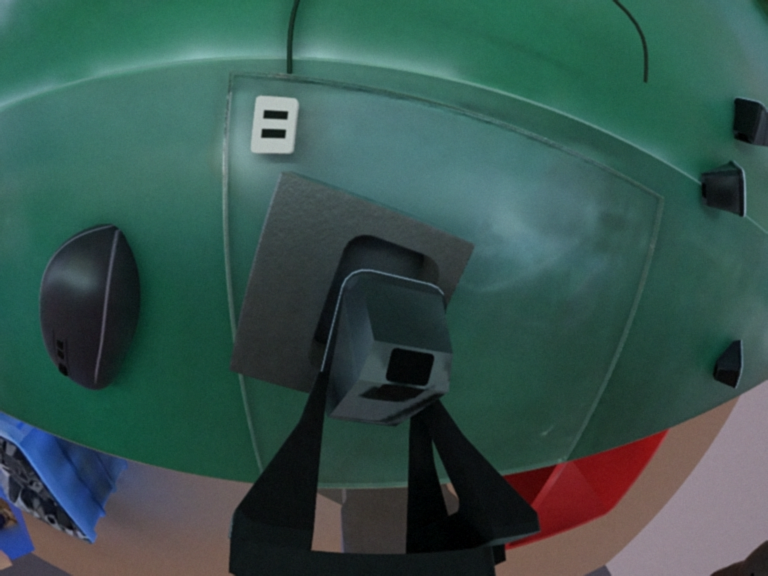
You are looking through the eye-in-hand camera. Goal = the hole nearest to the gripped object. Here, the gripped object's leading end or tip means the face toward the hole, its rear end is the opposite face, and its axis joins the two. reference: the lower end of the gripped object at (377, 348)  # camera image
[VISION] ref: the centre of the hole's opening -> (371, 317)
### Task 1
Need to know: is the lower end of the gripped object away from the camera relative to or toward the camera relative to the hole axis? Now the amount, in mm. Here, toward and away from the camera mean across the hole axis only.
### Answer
Away, 11 mm

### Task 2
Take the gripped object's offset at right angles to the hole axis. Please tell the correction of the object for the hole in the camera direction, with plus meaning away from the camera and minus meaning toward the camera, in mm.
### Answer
-11 mm

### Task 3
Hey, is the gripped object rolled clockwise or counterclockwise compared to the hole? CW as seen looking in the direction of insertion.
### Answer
Counterclockwise

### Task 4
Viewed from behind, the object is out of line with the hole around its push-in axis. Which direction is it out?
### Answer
Counterclockwise
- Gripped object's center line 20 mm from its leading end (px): (383, 375)
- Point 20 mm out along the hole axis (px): (376, 338)
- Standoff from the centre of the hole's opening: 11 mm
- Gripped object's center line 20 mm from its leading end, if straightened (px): (383, 374)

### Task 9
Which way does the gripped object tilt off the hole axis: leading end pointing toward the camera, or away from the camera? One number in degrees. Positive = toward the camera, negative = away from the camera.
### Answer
+1
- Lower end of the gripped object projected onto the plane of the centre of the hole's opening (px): (374, 337)

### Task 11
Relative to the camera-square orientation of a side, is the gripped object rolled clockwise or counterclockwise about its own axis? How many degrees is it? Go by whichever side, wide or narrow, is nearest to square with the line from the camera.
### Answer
Clockwise, 25°
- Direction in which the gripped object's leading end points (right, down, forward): [-0.12, -0.37, 0.92]
